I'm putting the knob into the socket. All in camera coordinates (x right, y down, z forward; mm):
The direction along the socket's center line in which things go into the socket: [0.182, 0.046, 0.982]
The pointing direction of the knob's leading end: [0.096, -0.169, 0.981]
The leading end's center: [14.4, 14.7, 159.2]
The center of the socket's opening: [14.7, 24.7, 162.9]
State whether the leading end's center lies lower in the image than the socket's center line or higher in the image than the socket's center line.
higher
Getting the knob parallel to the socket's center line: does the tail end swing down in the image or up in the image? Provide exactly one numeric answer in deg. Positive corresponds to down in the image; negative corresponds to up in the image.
-12.4
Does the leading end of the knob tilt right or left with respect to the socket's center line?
left
